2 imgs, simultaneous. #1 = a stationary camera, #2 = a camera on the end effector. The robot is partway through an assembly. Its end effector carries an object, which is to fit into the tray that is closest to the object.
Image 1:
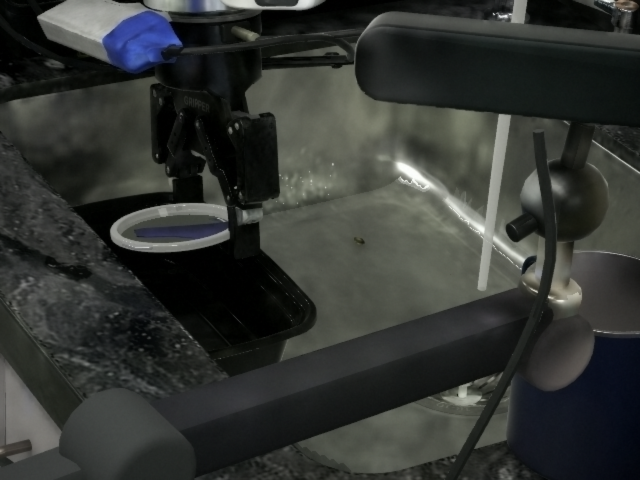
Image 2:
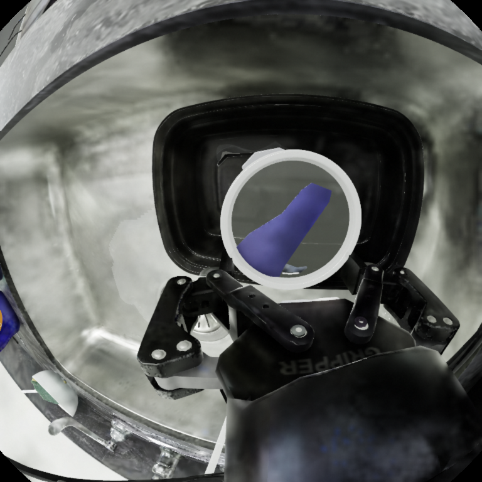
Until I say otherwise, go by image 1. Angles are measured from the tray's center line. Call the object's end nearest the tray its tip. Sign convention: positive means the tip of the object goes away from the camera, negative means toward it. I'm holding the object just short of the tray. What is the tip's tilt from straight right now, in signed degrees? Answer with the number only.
-10
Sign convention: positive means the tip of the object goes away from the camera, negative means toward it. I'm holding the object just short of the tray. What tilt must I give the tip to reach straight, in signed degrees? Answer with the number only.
10
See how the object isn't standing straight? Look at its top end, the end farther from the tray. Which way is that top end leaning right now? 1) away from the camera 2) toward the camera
1
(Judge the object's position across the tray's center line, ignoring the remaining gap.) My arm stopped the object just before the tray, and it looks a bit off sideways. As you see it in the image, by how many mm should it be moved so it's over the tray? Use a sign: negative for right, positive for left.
+10 mm
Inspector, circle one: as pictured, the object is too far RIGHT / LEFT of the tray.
Right
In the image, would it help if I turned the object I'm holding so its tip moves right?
No
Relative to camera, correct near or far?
Near
